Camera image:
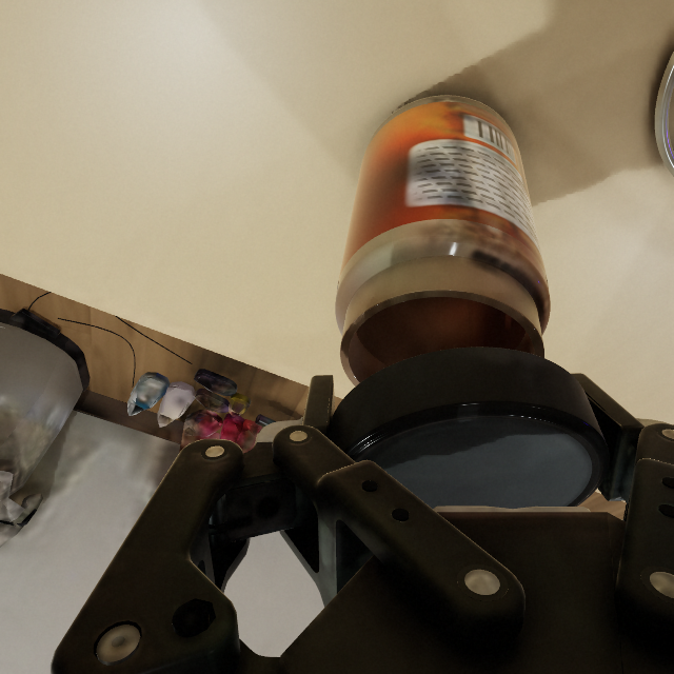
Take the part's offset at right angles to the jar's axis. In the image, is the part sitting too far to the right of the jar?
Yes
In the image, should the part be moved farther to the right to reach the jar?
No
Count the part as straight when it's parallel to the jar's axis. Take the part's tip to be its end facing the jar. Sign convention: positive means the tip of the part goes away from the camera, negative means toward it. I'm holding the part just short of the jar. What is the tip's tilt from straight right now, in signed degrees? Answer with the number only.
2
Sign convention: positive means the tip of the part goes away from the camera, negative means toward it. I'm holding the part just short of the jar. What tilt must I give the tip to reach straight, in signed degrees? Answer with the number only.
-2
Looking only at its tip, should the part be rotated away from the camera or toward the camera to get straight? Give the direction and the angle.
Toward the camera, 2°
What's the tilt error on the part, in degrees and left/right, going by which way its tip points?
8° left
